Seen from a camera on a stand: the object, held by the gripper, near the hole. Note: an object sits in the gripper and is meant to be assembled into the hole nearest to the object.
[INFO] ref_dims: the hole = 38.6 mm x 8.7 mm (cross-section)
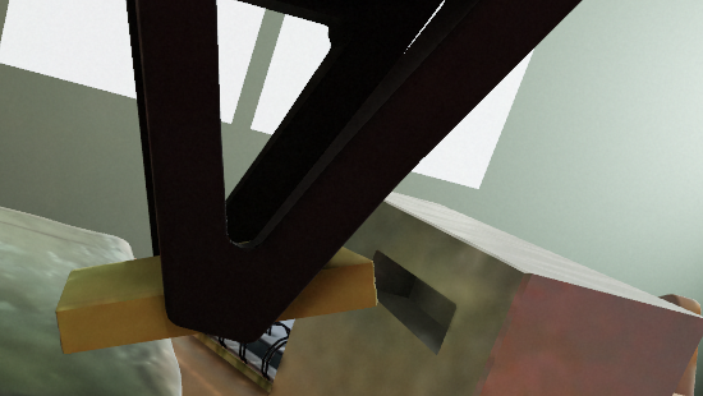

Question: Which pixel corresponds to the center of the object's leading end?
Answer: (341, 262)

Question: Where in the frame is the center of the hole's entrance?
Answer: (403, 294)

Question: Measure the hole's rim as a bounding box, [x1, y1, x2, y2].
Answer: [362, 247, 457, 355]

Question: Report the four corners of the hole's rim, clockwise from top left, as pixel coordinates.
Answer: (376, 247), (457, 305), (437, 355), (362, 286)

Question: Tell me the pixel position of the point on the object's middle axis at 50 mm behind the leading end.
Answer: (70, 303)

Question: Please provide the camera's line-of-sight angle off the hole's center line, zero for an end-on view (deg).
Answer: 66.1°

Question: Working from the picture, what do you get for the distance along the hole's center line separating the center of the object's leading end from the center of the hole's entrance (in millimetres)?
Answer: 12.6 mm

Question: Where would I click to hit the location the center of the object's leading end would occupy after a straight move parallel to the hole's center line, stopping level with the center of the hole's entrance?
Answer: (407, 279)

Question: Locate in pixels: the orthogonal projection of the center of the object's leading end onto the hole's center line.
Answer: (336, 277)

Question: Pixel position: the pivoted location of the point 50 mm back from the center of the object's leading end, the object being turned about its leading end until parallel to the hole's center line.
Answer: (75, 193)

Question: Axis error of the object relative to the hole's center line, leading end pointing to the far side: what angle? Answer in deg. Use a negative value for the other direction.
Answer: -2.0

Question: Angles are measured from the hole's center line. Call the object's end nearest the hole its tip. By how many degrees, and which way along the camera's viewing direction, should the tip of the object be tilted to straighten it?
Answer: 2.0° away from the camera

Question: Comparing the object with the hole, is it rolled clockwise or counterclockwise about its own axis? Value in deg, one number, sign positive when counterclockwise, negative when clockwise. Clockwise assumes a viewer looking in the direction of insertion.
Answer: 5.1

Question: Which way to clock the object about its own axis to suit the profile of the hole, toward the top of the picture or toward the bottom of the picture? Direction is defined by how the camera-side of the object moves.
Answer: Down

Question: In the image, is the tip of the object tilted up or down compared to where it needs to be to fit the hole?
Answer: up

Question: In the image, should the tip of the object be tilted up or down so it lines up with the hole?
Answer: down

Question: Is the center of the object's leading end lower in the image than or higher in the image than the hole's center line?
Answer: Higher

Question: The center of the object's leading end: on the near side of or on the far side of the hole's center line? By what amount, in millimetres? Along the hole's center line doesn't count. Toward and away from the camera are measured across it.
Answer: Near side, 0.2 mm

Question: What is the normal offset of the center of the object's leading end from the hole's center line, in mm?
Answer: 2.8 mm
